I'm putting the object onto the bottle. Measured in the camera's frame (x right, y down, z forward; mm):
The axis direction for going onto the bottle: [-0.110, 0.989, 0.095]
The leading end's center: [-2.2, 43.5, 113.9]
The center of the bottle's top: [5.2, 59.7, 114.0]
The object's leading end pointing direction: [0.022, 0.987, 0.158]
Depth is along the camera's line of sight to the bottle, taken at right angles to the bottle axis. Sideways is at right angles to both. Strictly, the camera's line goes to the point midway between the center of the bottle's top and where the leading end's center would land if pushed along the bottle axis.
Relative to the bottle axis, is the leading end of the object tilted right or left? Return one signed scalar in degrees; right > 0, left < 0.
7
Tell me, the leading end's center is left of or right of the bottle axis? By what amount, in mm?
Left, 9 mm
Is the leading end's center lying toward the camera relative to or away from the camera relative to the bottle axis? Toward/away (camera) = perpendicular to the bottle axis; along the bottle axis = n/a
Away
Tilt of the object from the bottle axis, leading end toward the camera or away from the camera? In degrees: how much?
Away, 4°
